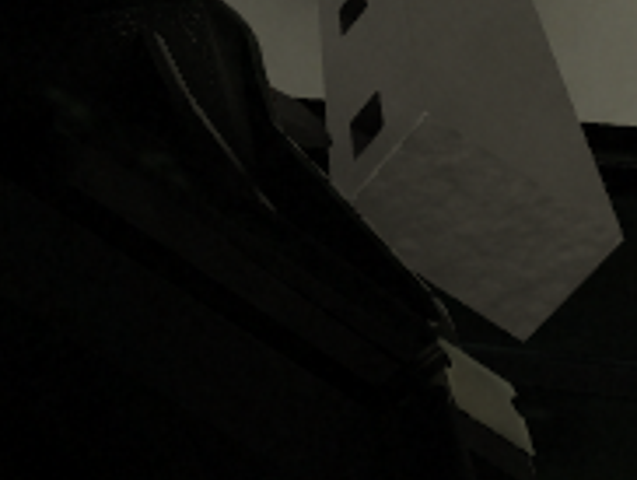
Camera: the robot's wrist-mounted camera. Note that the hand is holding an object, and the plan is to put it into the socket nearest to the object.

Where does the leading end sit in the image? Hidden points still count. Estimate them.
(328, 137)

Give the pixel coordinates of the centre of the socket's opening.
(366, 124)

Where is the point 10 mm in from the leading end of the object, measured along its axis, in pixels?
(286, 117)

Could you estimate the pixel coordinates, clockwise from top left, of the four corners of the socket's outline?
(378, 88), (384, 126), (353, 162), (349, 122)

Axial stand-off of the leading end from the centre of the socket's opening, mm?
5 mm

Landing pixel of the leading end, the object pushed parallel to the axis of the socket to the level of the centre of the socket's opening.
(353, 154)

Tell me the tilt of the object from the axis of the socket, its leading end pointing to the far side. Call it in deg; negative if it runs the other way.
22

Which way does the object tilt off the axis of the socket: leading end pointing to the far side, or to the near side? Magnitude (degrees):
Far side, 22 deg

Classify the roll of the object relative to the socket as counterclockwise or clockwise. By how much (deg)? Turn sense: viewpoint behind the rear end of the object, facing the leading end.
Can't tell exactly from this view: probably between 23 deg clockwise and 19 deg counterclockwise. I'd look again from closer, or from another side.

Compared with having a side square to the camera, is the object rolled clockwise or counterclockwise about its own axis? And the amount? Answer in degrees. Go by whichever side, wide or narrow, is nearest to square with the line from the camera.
Can't tell exactly from this view: somewhere between 52 deg clockwise and 10 deg clockwise. I'd look again from closer, or from another side.

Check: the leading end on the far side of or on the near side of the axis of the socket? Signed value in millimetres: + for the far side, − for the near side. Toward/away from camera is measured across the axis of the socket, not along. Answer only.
-1
